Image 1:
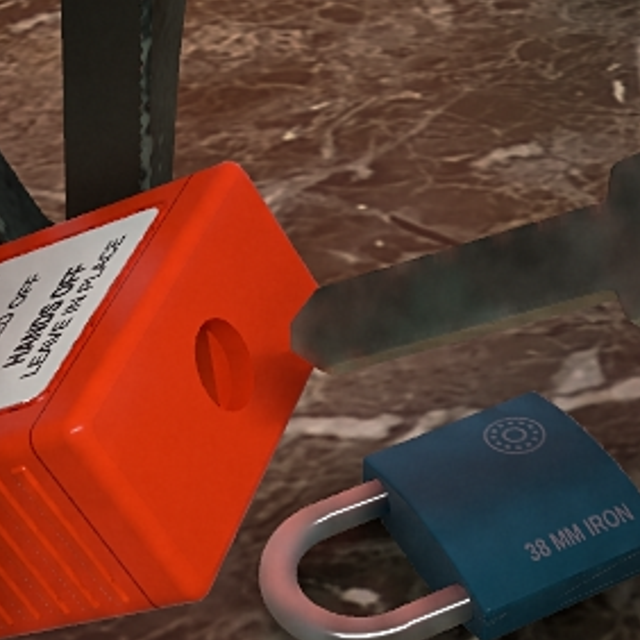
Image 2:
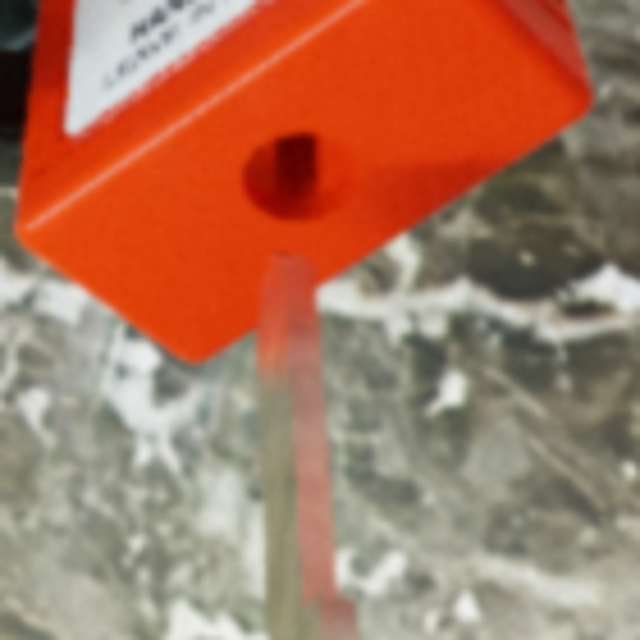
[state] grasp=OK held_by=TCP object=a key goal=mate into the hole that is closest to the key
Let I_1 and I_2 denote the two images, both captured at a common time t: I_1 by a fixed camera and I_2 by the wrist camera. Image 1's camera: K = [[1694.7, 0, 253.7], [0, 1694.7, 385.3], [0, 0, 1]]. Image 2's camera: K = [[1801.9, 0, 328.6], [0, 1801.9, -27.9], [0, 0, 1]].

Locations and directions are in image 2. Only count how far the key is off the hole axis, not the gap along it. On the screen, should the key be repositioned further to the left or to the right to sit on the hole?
It should be repositioned further to the right.
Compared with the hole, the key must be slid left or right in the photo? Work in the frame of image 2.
Right
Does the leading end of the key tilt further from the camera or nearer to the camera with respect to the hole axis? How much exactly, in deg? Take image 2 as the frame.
0°
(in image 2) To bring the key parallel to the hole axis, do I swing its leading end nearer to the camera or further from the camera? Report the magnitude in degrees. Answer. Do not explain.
0°
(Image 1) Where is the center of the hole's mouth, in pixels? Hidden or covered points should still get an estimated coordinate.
[224, 364]
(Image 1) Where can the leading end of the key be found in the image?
[296, 340]
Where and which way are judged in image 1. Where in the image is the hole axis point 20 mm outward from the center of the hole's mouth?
[423, 307]
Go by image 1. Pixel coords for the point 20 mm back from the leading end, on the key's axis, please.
[509, 278]
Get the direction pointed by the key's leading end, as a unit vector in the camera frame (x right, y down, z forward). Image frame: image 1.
[-0.80, 0.22, 0.56]
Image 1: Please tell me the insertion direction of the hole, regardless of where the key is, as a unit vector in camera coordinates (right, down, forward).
[-0.80, 0.22, 0.56]
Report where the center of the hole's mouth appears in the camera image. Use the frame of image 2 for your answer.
[300, 177]
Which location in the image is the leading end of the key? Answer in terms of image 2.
[283, 266]
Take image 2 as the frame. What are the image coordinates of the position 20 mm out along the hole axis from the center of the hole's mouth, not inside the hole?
[318, 396]
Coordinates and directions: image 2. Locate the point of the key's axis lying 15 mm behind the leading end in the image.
[293, 445]
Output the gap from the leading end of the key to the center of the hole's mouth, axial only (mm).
8.7 mm
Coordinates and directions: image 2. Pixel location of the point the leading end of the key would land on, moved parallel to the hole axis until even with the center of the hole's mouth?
[278, 178]
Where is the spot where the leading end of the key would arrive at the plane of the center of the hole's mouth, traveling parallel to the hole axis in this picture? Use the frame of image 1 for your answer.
[213, 364]
